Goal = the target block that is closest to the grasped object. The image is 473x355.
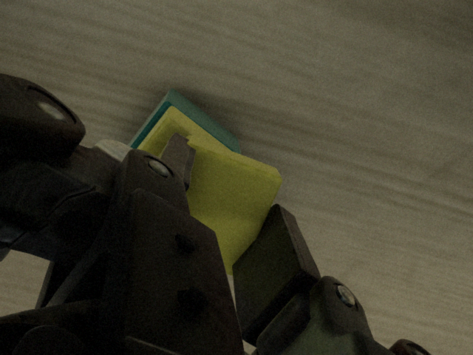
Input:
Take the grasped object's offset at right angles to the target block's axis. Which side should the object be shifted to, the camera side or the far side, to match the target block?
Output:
The camera side, 2 mm.
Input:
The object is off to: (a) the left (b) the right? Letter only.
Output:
b
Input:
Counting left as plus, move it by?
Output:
12 mm
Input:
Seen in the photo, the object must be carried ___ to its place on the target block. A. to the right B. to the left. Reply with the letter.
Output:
B
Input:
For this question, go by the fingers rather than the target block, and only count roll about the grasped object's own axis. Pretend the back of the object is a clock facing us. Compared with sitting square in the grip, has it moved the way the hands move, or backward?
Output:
It has moved backward, 15°.
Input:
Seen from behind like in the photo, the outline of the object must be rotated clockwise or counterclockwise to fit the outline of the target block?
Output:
clockwise
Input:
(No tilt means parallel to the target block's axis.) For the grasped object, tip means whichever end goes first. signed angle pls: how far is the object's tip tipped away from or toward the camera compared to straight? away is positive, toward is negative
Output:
+4°
